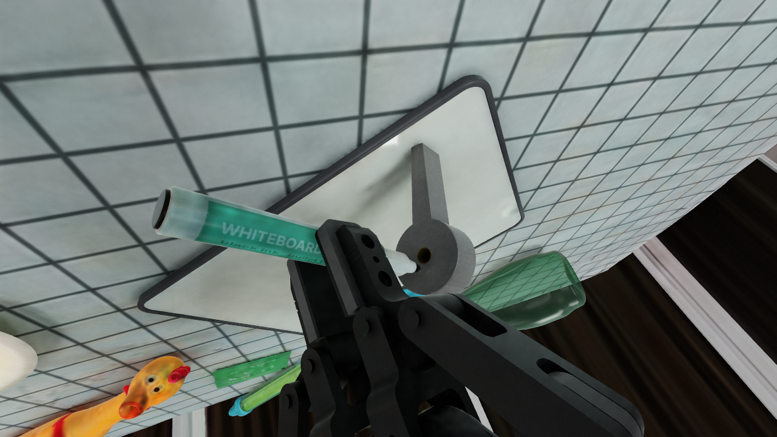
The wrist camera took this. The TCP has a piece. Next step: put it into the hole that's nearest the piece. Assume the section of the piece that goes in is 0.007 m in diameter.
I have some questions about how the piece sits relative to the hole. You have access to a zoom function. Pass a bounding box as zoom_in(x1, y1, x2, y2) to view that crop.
zoom_in(370, 230, 470, 330)
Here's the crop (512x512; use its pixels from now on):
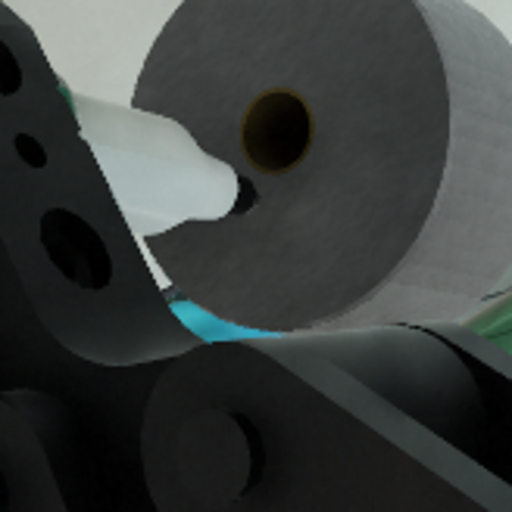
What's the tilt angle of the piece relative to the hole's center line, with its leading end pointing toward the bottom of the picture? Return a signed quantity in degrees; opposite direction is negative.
0
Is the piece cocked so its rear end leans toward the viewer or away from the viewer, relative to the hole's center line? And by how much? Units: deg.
away, 4 deg
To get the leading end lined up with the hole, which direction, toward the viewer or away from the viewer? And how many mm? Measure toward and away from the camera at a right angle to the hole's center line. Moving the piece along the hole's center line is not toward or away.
away, 2.0 mm
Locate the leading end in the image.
(256, 199)
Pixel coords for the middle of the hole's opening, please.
(276, 130)
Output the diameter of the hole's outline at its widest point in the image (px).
79 px
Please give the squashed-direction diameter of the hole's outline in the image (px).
65 px
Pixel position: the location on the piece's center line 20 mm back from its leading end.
(129, 170)
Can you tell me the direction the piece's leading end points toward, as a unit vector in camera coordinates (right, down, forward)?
[0.69, 0.25, 0.68]
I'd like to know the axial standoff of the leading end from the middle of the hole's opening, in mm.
3.4 mm
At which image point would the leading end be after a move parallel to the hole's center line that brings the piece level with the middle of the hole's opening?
(274, 203)
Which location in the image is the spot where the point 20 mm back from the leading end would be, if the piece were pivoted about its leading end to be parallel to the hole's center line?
(140, 173)
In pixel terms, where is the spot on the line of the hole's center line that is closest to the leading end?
(258, 125)
